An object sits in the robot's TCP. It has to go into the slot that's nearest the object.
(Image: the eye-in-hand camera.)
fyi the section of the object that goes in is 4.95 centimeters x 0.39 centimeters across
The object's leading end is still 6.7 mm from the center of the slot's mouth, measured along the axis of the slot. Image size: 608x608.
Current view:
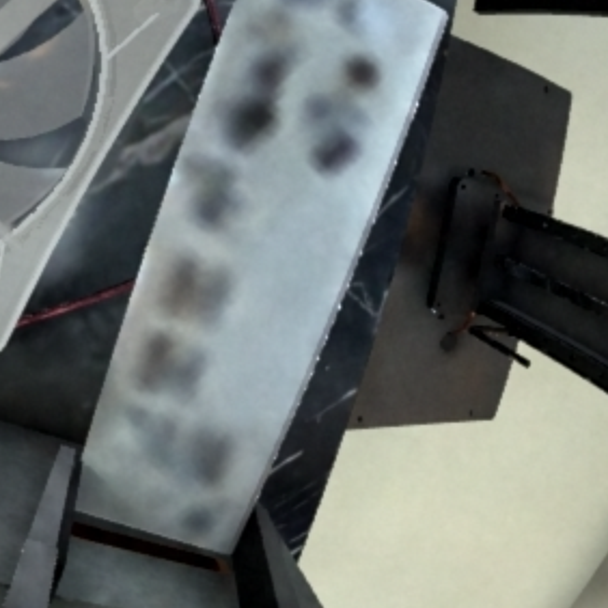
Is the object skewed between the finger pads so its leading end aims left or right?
Right
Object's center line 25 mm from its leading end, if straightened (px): [189, 458]
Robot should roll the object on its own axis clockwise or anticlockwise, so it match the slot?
anticlockwise
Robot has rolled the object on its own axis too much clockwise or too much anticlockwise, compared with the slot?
clockwise
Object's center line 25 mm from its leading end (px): [180, 453]
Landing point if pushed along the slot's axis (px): [141, 549]
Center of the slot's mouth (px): [142, 546]
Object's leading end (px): [150, 531]
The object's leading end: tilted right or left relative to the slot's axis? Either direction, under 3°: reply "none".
Right
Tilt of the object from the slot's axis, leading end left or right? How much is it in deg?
7° right
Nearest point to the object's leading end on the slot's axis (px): [151, 529]
